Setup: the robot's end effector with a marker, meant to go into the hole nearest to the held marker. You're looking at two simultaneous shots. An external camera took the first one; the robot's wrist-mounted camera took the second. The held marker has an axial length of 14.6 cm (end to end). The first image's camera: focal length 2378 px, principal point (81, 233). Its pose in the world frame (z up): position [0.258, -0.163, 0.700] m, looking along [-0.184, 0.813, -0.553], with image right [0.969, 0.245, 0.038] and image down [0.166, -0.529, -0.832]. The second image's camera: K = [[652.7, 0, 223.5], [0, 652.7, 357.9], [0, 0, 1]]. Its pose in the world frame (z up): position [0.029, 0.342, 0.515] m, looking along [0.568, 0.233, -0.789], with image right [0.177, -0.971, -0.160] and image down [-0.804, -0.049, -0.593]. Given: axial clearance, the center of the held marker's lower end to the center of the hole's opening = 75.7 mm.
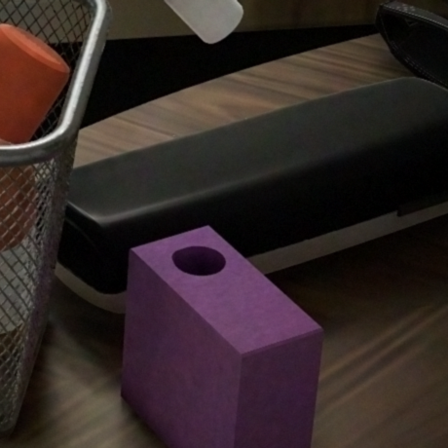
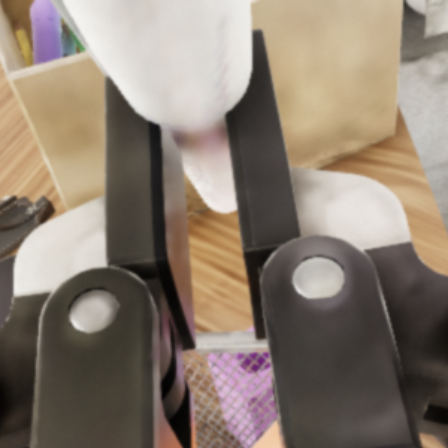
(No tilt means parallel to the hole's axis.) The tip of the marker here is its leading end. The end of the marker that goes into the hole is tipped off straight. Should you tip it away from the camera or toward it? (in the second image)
toward

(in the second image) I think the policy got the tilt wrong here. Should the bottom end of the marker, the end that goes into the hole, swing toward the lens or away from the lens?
toward

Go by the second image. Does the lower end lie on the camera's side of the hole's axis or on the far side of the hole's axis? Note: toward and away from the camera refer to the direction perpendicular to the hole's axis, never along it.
far side

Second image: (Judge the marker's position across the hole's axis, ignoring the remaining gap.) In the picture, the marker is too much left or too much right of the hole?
Too much right

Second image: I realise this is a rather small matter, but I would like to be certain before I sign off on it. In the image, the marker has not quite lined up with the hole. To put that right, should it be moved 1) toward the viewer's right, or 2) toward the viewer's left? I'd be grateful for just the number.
2
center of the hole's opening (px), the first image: (198, 260)
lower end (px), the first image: (224, 25)
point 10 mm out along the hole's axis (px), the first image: (200, 231)
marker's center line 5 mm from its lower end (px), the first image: (212, 13)
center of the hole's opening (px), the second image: (256, 356)
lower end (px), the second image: (225, 188)
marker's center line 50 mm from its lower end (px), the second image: (212, 149)
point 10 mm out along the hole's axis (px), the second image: (252, 339)
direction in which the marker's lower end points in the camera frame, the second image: [0.05, -0.10, 0.99]
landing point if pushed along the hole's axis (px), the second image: (257, 351)
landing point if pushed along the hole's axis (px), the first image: (205, 262)

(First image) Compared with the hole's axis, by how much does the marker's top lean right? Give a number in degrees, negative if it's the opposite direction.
-42.5
